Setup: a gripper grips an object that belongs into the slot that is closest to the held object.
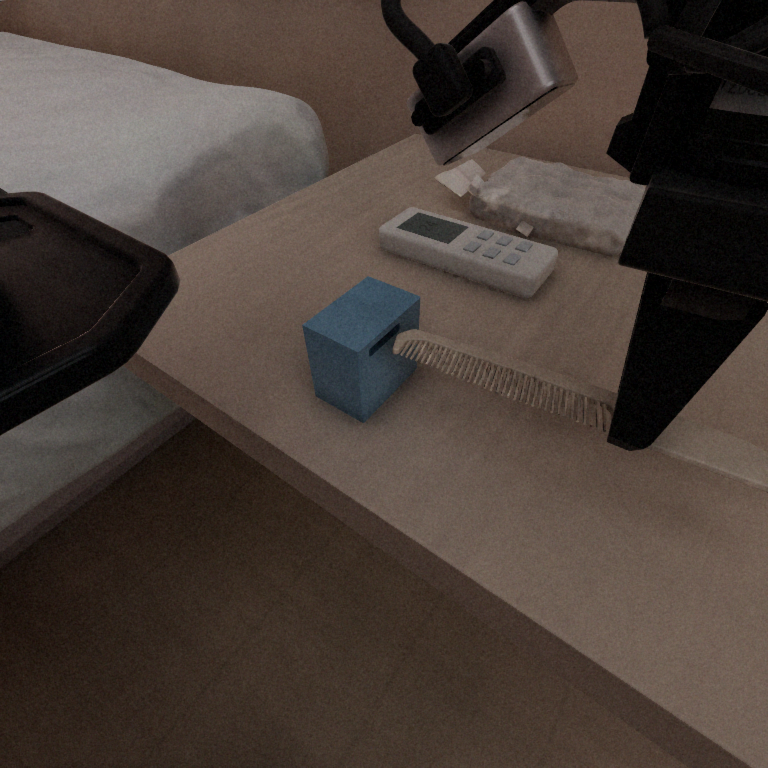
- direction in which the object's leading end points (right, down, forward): [-0.87, -0.36, 0.35]
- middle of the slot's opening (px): (384, 339)
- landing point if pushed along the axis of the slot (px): (387, 332)

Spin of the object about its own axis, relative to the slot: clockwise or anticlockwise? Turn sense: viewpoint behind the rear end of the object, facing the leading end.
clockwise

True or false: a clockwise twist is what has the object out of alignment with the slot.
True
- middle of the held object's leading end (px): (396, 336)

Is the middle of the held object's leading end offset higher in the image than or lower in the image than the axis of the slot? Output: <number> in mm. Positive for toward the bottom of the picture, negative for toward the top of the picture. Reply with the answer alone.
-3.6
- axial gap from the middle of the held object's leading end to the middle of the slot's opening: 5.8 mm

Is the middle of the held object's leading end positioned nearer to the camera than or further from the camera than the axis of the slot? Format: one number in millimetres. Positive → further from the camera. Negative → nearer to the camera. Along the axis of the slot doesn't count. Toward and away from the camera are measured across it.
-0.8

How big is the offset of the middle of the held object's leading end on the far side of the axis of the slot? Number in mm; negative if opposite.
-0.8

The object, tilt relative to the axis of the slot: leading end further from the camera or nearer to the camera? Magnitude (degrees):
5° nearer

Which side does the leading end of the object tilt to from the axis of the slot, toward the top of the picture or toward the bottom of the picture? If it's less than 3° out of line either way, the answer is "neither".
down

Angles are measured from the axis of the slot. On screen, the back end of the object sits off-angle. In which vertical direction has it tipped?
Up
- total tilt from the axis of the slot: 6°
